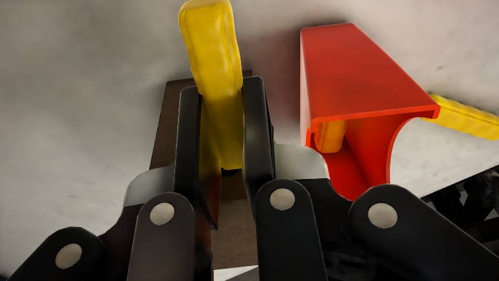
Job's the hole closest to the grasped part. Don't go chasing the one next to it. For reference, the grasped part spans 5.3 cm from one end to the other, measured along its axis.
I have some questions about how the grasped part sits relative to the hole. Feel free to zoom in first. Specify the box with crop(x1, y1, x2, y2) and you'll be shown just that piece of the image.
crop(130, 30, 330, 230)
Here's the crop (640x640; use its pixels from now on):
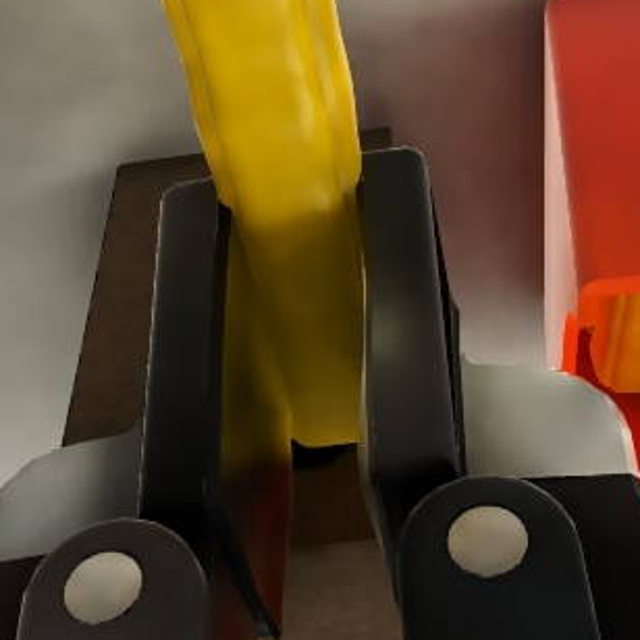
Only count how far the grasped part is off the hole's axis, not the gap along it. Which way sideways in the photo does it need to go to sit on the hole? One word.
left
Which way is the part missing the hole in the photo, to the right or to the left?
It's missing it to the right.
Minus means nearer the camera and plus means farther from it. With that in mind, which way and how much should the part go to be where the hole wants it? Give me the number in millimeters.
+5.2 mm
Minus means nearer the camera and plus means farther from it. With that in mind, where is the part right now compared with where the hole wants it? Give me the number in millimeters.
-5.2 mm
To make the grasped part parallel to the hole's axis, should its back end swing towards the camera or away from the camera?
towards
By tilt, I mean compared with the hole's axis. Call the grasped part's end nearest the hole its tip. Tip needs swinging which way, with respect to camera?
Away from the camera.
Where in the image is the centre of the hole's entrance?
x=294, y=425
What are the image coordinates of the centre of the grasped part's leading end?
x=343, y=416
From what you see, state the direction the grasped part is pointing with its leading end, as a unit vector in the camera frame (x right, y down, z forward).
[0.14, 0.76, 0.63]
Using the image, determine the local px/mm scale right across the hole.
9.0
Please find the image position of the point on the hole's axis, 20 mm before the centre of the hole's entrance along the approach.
x=256, y=291
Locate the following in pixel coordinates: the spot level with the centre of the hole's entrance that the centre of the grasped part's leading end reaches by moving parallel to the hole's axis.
x=350, y=446
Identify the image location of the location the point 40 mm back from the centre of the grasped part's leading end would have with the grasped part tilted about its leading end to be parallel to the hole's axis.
x=267, y=85
